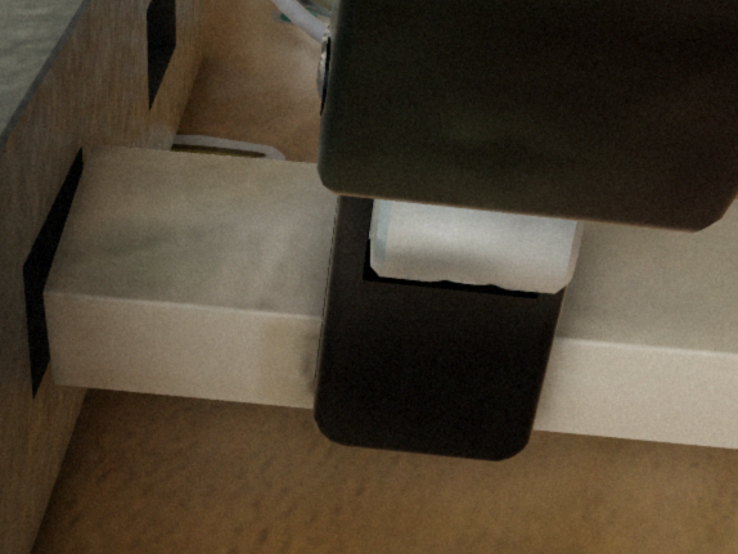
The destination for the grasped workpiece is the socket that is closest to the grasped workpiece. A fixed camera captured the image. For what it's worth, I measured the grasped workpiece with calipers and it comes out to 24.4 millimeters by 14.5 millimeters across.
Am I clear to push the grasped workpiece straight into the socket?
No. Roll the grasped workpiece 11.6 degrees clockwise, as seen from its tail end. Then slide it straight in.

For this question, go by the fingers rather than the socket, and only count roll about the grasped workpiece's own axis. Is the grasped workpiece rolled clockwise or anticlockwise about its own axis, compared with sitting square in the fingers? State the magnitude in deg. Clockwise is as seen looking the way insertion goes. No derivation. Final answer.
10.4 degrees anticlockwise
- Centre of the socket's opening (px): (58, 265)
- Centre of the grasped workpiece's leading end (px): (72, 260)
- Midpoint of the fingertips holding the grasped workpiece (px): (416, 348)
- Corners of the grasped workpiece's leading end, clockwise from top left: (90, 142), (97, 233), (52, 386), (41, 292)
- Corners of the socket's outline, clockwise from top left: (81, 144), (88, 264), (33, 401), (22, 267)
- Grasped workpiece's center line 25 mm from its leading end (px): (293, 280)
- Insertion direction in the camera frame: [-1.00, -0.06, 0.06]
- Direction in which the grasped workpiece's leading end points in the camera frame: [-1.00, -0.08, 0.05]
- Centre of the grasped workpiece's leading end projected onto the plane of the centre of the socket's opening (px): (59, 259)
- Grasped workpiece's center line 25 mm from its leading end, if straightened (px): (293, 275)
